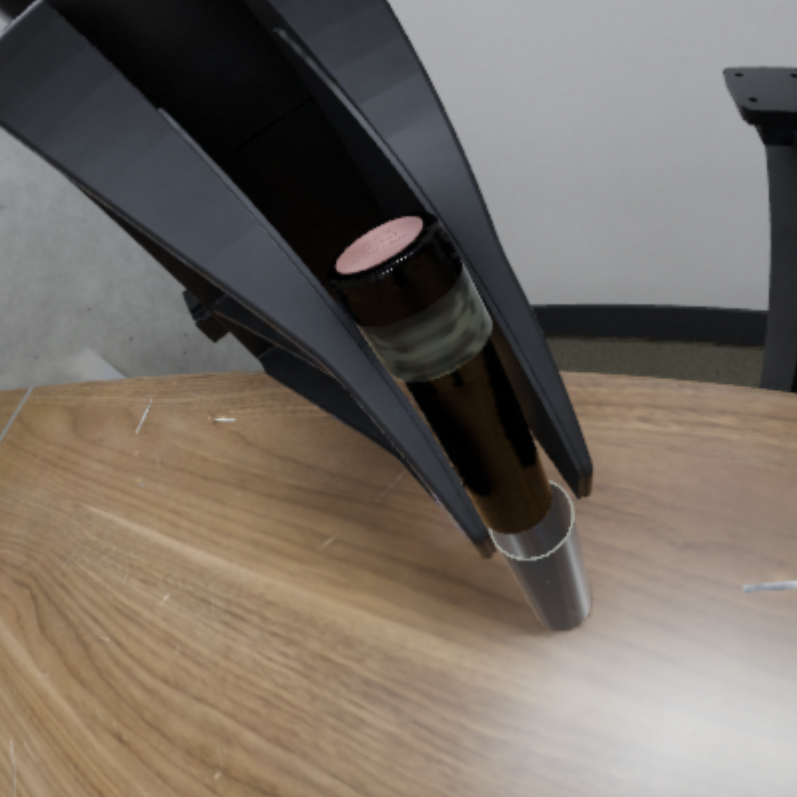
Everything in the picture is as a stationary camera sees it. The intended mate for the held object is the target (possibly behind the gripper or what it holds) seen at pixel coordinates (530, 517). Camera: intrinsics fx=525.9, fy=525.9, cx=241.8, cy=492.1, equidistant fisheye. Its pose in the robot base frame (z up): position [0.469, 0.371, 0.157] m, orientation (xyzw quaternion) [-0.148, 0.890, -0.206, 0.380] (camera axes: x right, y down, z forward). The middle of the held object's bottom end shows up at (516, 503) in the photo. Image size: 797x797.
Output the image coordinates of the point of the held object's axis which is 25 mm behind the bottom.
(476, 417)
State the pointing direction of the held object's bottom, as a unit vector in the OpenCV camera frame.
[0.61, 0.61, 0.51]
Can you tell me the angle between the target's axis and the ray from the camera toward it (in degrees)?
29
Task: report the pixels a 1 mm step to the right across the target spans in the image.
4.7
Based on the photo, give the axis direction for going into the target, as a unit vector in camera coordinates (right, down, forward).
[0.61, 0.48, 0.63]
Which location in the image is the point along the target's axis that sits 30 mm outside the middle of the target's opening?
(494, 435)
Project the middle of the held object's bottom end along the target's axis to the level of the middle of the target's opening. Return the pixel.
(520, 511)
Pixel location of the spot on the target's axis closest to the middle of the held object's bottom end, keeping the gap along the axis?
(526, 509)
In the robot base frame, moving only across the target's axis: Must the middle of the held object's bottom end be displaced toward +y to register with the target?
yes
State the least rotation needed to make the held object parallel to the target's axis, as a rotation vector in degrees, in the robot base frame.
[-8, -5, 0]
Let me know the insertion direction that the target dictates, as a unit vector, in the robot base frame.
[0.00, 0.00, -1.00]
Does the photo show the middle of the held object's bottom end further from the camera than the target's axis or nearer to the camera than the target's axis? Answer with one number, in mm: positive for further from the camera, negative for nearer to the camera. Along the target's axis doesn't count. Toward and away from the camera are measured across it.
2.4
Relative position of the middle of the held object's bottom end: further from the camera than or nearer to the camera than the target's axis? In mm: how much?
2.4 mm further
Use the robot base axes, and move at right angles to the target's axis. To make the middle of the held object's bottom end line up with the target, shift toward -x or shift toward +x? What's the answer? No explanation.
-x
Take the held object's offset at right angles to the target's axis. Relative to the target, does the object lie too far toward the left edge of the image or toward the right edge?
It lies too far toward the left edge.
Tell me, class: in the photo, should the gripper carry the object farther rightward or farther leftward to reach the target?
It should carry it farther rightward.
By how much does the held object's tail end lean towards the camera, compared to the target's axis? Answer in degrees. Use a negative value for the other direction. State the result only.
-10
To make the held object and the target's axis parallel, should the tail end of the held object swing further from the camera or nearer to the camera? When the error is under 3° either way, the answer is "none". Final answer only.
nearer
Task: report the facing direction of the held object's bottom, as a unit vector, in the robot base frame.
[-0.09, 0.14, -0.99]
